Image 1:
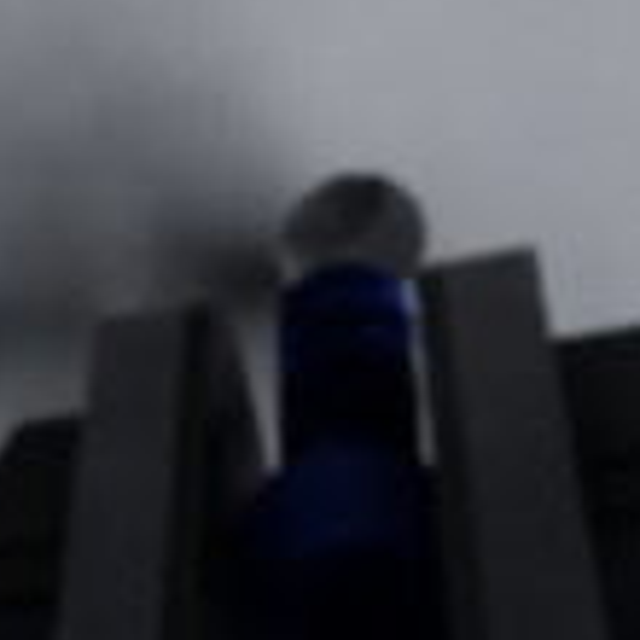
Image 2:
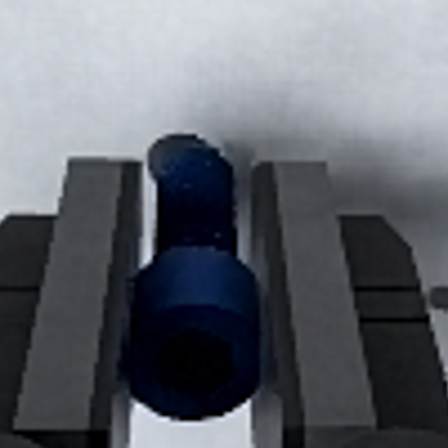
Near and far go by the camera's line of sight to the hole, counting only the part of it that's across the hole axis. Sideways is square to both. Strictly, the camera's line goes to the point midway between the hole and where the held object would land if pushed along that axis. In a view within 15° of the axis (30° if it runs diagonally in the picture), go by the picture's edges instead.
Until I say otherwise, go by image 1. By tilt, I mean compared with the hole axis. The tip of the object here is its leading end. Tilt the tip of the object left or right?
Left
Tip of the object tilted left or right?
Right
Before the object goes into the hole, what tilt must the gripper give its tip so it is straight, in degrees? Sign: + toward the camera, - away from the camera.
-5°
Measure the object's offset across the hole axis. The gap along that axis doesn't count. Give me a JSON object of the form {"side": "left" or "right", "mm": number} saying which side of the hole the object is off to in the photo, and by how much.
{"side": "left", "mm": 2.6}
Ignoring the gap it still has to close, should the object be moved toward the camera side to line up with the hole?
Yes
